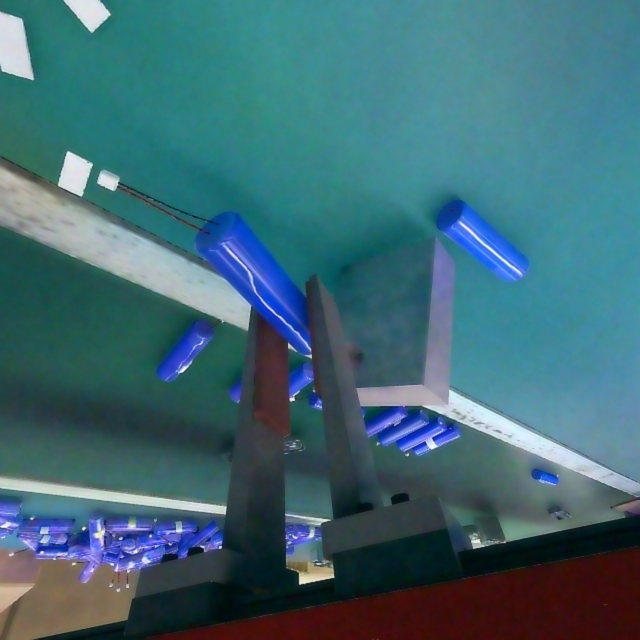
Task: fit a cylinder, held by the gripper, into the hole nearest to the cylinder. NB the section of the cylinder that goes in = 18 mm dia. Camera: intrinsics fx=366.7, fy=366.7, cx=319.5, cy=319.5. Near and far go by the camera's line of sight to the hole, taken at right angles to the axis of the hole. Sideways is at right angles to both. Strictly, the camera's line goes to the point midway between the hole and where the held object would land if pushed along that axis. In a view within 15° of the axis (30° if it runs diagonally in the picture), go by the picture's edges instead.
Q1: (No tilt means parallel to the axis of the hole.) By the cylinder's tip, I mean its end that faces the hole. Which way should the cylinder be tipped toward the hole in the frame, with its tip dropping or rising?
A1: rising

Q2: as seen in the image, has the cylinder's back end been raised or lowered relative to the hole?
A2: it's been raised.

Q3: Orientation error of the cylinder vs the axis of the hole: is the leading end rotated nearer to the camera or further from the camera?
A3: further

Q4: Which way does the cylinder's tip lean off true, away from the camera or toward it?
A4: Away

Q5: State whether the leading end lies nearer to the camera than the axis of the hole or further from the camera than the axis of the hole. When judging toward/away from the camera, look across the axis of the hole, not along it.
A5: nearer

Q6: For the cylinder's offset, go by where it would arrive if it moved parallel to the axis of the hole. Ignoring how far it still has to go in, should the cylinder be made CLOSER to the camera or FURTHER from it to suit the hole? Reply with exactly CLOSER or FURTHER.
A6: FURTHER

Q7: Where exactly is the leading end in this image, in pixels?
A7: (313, 338)

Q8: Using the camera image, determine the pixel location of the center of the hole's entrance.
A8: (345, 359)

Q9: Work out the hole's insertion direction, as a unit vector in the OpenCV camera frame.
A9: [0.63, 0.47, 0.61]

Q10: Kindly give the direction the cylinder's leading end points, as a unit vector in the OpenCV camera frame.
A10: [0.46, 0.56, 0.69]

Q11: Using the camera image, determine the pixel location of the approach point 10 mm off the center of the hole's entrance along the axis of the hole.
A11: (333, 351)

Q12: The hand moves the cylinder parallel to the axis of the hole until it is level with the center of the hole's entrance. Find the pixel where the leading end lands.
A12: (348, 362)

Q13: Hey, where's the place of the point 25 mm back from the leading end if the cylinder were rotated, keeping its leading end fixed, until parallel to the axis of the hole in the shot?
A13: (273, 311)
